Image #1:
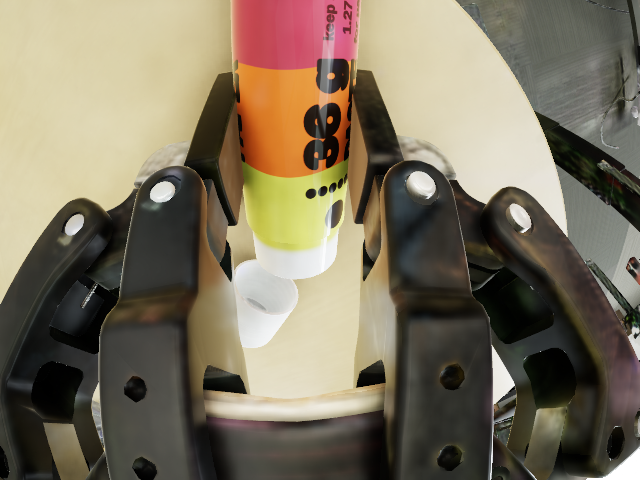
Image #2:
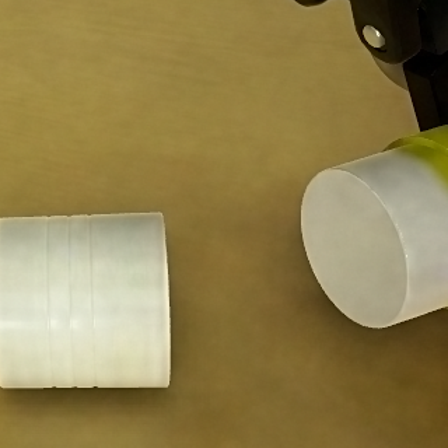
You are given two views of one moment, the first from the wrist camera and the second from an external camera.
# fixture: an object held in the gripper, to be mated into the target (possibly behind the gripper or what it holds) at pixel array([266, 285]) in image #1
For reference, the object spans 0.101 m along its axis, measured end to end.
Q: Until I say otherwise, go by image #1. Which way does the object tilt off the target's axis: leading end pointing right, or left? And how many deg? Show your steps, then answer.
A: Leading end at (296, 250)
50 mm back along its center line: (294, 95)
If it were straight, that would be at (379, 116)
The difference has a component of 81.5 px left
At about 3.94 px/mm, that's 81.5 / 3.94 = 20.7 mm
Its rear end leans asin(20.7 / 50) = 24° that way, so its leading end points right
So: 24° right
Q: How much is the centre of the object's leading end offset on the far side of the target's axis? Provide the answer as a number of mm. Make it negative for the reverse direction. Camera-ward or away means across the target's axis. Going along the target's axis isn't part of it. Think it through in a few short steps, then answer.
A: Image #1: leading end at (296, 250), target at (266, 285)
Image #2: leading end at (350, 249), target at (164, 299)
Let g be the gap along the axis, d the offset away from image #1's camera, and s the offset to the right in image #1
s ≈ 2.8 mm
In image #1 it looks 14.9 mm out along the axis: 0.72 g + 0.7 d - 0.01 s = 14.9
In image #2 it looks 29.3 mm out along the axis: 1.0 g - 0.01 d + 0.04 s = 29.3
Solving: g = 29.1 mm, d = -8.6 mm
So: -8.6
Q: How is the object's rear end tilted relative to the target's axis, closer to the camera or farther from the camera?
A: Closer
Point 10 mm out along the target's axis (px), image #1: (275, 269)
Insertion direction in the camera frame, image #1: [-0.47, 0.71, 0.52]
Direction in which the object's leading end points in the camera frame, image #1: [-0.03, 0.78, 0.63]
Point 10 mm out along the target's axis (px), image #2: (226, 297)
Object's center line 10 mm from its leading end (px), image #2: (403, 231)
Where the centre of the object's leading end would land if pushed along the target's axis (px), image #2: (164, 254)
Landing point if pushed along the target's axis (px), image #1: (264, 301)
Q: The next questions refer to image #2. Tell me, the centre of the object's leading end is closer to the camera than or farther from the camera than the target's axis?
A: Closer
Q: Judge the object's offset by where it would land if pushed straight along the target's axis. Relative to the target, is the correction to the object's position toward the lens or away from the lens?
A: Away from the lens
